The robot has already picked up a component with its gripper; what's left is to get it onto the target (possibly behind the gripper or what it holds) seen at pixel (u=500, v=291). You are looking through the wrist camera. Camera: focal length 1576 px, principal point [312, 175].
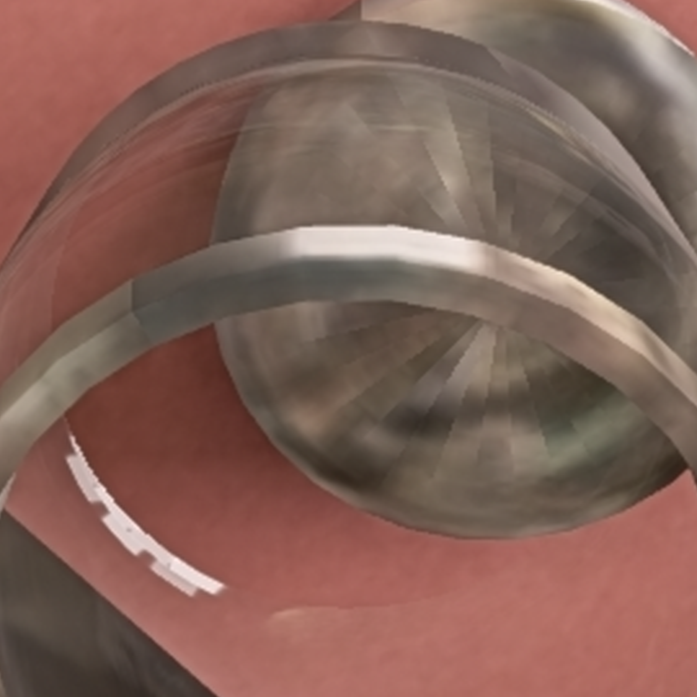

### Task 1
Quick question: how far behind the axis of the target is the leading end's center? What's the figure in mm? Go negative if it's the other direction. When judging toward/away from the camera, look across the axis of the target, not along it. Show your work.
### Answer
Leading end at [349, 344], target at [500, 291]
Gap along the axis ≈ 7.1 mm
Pushed straight on, it lands at [349, 322]
Its miss has a component of 12.2 px away from the viewer
Scale that way ≈ 8.04 px/mm
Offset = 12.2 / 8.04 = 1.5 mm
Answer: 1.5
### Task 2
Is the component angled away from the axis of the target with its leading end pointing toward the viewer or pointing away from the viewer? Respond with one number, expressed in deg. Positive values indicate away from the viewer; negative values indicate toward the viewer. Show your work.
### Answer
Leading end at [349, 344]
50 mm back along its center line: [351, 575]
If it were straight, that would be at [348, 562]
The difference has a component of 13.1 px away from the viewer
At about 10.89 px/mm, that's 13.1 / 10.89 = 1.2 mm
Its back end leans asin(1.2 / 50) = 1° that way, so its leading end points toward the viewer
Answer: -1
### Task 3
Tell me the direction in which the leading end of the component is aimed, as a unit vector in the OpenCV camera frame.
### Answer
[0.02, -0.28, 0.96]
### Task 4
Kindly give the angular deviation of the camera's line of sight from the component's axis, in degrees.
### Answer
22°
